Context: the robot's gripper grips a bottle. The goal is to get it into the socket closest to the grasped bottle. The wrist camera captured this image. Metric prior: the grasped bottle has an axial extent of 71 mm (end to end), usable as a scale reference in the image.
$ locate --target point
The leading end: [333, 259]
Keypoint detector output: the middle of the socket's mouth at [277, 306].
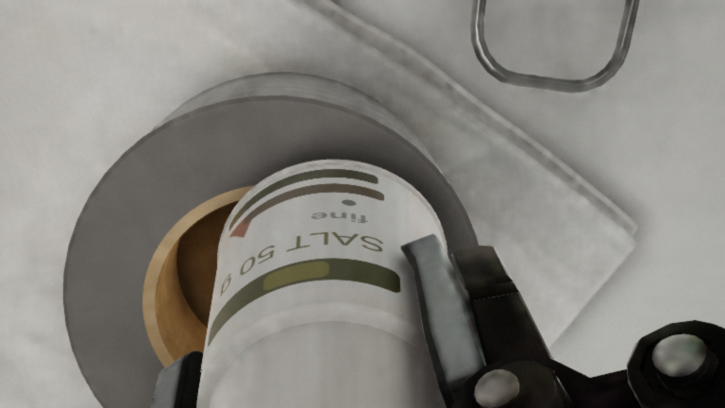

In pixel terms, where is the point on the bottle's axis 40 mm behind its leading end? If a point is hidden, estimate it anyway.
[335, 375]

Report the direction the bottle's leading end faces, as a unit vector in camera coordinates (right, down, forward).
[-0.04, -0.40, 0.92]

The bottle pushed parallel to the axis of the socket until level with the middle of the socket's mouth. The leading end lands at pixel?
[332, 252]

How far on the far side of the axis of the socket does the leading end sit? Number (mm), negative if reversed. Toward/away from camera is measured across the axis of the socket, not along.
-13

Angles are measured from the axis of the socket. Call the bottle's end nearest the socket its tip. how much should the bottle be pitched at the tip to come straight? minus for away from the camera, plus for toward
-9°

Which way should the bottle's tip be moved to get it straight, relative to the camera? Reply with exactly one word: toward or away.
away
